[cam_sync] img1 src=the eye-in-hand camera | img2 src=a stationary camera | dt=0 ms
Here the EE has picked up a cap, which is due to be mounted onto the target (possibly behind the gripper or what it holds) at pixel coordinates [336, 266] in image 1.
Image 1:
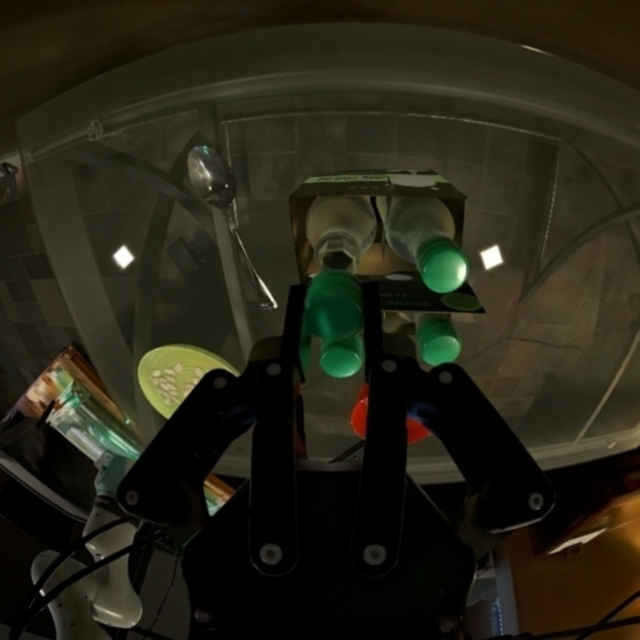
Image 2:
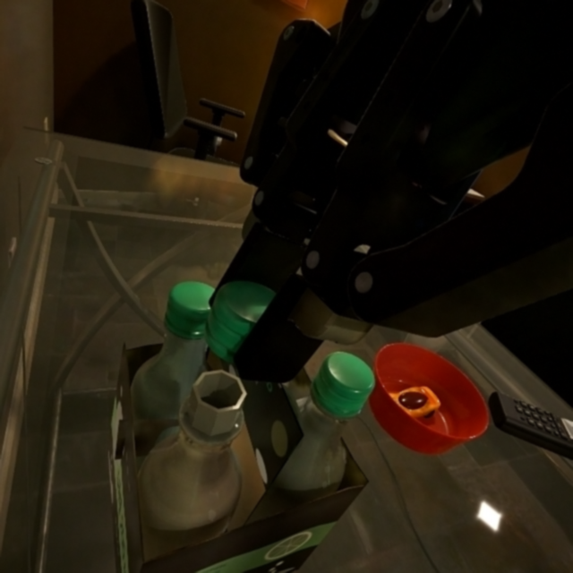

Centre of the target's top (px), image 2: (219, 389)
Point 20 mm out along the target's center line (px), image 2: (231, 351)
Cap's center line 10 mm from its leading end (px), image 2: (248, 317)
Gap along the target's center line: 25 mm
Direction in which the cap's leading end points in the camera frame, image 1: [0.07, -0.61, 0.79]
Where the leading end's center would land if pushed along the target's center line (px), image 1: (337, 269)
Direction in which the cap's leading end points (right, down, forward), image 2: [-0.36, 0.80, 0.48]

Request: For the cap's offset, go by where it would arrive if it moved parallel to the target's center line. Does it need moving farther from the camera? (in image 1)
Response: No.

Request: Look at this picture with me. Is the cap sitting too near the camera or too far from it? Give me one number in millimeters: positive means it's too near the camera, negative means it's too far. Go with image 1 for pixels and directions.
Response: -2 mm
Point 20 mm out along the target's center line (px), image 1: (335, 285)
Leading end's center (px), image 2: (239, 340)
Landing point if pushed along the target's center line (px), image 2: (224, 388)

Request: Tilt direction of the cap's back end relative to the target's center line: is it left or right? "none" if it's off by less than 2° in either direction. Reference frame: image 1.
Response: none

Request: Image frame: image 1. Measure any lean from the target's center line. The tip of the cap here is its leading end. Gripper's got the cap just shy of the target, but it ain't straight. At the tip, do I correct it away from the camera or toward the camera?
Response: Away

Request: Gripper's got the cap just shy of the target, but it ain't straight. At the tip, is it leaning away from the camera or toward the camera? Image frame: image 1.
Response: Toward
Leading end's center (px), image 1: (335, 294)

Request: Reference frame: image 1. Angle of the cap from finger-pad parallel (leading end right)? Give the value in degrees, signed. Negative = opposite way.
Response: 1
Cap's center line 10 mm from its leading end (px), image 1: (335, 307)

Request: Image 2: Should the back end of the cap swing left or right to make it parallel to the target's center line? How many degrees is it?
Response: Left, 3°
